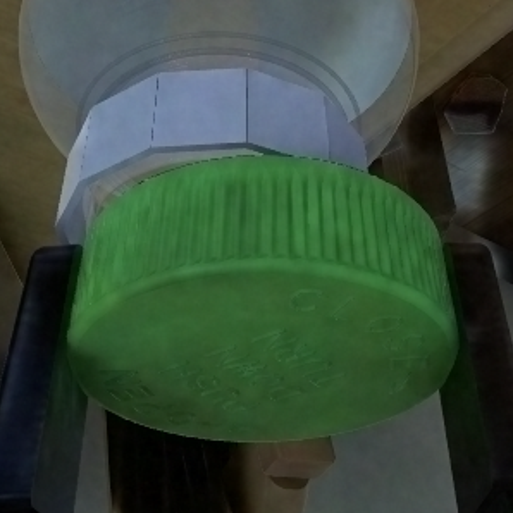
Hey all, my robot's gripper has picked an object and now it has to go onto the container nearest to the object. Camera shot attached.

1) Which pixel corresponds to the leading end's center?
(264, 267)
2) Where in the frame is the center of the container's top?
(218, 243)
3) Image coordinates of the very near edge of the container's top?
(214, 140)
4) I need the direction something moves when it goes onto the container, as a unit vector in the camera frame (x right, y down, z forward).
[-0.05, -0.75, 0.66]
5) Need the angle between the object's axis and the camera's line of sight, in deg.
58
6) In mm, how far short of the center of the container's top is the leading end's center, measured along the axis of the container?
3 mm
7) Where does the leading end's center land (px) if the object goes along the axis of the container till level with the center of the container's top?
(263, 250)
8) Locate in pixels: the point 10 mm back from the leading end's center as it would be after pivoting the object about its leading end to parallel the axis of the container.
(265, 321)
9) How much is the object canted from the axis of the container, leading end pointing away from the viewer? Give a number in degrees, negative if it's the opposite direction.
+1
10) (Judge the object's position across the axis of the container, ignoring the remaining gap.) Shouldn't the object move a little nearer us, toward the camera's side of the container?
Yes
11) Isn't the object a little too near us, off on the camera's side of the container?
No
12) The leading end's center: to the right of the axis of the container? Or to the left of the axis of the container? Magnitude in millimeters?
8 mm right
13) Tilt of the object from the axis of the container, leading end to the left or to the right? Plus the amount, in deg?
1° right
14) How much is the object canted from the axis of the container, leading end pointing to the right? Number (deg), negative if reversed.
+1
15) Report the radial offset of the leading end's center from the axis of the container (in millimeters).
8
